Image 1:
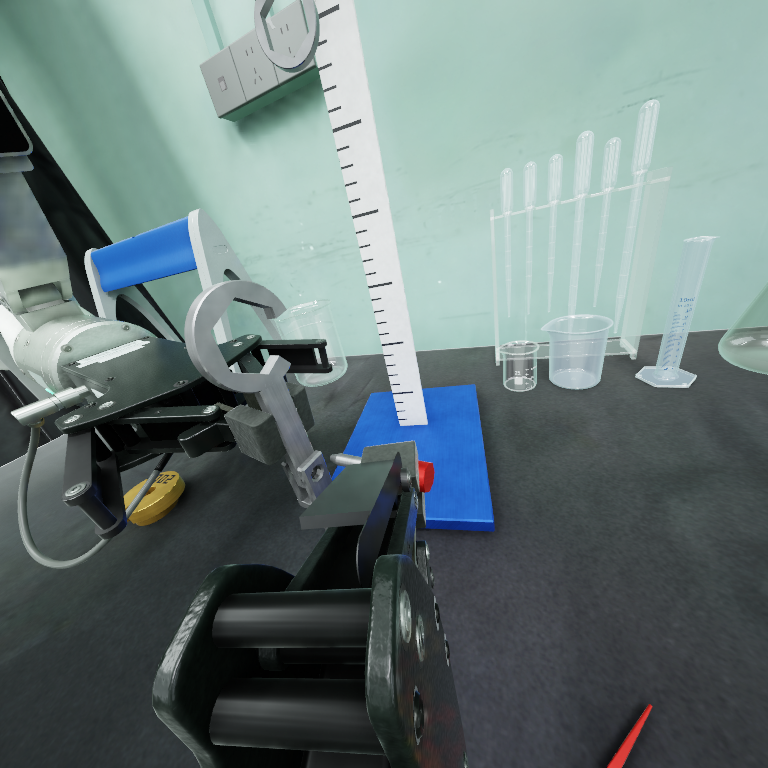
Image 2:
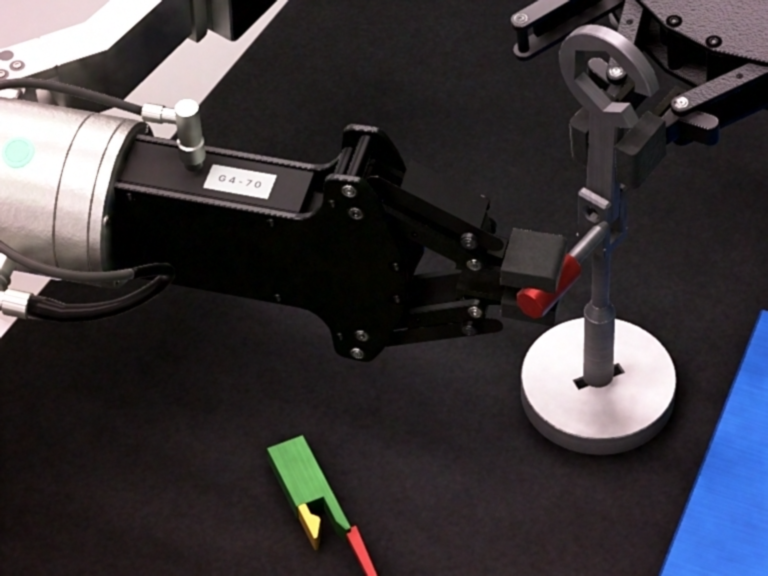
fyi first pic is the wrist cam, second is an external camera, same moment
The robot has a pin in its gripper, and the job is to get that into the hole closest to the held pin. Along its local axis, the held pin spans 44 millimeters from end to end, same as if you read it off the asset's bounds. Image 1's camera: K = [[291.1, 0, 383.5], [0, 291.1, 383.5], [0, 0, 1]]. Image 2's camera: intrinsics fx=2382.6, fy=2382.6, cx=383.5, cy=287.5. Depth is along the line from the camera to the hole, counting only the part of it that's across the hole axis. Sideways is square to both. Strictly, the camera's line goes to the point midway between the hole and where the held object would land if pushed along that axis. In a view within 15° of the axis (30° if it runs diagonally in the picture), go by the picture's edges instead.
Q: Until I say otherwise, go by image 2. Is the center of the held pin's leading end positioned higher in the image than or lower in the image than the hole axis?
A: Lower

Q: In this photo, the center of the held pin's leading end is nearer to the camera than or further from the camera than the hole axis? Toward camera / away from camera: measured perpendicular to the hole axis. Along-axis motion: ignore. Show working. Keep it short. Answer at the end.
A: Image 2: leading end at [606, 224], hole at [591, 213]
Image 1: leading end at [331, 457], hole at [317, 472]
Let g be the gap along the axis, d the offset away from image 2's camera, and s the offset downward in image 2
s ≈ 5.9 mm
In image 2 it looks -1.1 mm out along the axis: 0.85 g + 0.53 d = -1.1
In image 1 it looks -7.4 mm across the axis (down is positive): 0.87 d - 0.5 s = -7.4
Solving: g = 1.9 mm, d = -5.1 mm
Answer: Nearer
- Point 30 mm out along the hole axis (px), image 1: [379, 494]
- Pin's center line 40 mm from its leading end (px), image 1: [419, 475]
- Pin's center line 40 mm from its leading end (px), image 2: [535, 298]
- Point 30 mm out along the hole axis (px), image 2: [534, 269]
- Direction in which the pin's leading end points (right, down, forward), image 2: [0.61, -0.61, 0.51]
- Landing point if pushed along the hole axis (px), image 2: [609, 220]
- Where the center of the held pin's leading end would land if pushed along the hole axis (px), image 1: [327, 456]
